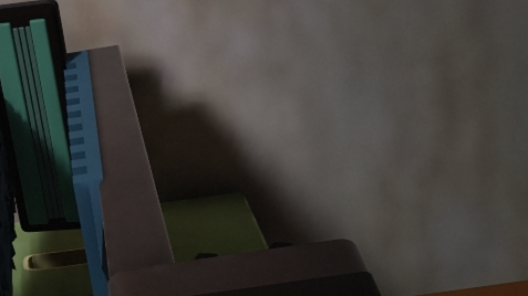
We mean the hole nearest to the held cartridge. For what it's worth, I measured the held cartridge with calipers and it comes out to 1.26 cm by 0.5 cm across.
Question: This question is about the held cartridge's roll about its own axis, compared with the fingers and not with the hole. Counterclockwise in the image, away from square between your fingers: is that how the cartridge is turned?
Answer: No

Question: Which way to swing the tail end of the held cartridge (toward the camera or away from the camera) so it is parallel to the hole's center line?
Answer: Away

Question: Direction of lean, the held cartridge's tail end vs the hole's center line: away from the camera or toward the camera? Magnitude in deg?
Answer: 4° toward

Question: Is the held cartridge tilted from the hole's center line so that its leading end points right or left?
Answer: Right

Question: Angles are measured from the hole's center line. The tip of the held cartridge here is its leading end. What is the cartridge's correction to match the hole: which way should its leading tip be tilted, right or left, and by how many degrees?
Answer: Left, 2 degrees

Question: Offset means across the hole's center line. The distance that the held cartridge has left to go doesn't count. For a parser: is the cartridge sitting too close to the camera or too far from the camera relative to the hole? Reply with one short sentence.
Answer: It is too close to the camera.

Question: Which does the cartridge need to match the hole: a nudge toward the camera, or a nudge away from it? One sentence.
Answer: It needs a nudge away from the camera.

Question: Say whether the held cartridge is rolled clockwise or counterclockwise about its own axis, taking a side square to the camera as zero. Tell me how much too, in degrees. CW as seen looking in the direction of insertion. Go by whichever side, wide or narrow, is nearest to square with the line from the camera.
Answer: 14° clockwise

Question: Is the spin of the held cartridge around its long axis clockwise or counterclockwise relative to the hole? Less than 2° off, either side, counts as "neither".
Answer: Clockwise

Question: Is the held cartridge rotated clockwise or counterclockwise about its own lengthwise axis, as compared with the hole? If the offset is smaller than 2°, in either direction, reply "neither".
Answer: Clockwise
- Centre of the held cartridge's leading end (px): (58, 226)
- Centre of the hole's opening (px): (66, 258)
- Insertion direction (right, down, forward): [0.16, 0.93, 0.32]
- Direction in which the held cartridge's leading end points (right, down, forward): [0.18, 0.90, 0.39]
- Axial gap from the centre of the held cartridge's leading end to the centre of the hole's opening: 7.0 mm
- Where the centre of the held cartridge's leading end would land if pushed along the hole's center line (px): (64, 263)
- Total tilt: 4°
